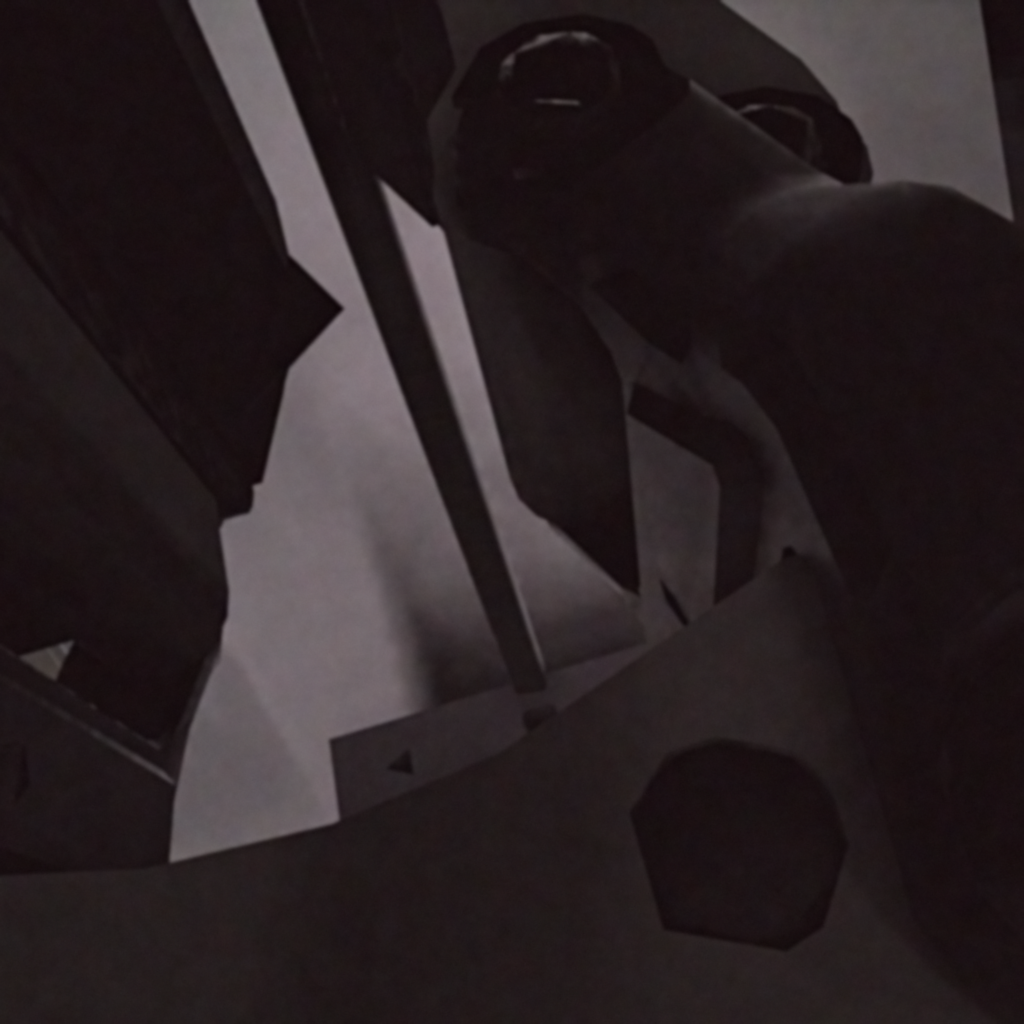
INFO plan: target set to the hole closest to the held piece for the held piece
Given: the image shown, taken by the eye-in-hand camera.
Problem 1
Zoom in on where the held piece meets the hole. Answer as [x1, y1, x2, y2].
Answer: [410, 540, 610, 740]
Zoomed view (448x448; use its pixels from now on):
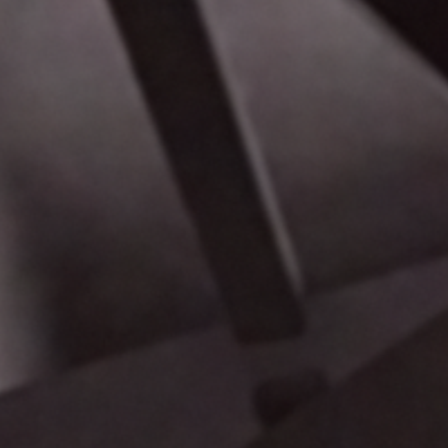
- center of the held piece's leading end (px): (270, 319)
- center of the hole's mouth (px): (294, 407)
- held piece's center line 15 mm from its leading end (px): (231, 210)
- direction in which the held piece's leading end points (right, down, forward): [0.19, 0.61, 0.77]
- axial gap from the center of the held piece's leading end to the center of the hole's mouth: 13.3 mm
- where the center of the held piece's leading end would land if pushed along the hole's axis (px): (300, 406)

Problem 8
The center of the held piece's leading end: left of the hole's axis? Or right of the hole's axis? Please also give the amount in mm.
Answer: 0.5 mm right

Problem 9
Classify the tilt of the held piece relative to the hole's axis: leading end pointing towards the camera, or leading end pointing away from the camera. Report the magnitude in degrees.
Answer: 1° away

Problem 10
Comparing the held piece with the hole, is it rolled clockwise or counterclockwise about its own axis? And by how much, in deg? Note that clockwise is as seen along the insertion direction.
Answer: 8° clockwise

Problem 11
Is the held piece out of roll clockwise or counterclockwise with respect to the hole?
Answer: clockwise

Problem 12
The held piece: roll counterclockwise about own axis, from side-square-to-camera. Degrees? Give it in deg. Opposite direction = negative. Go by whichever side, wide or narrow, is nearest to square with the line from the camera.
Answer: -11
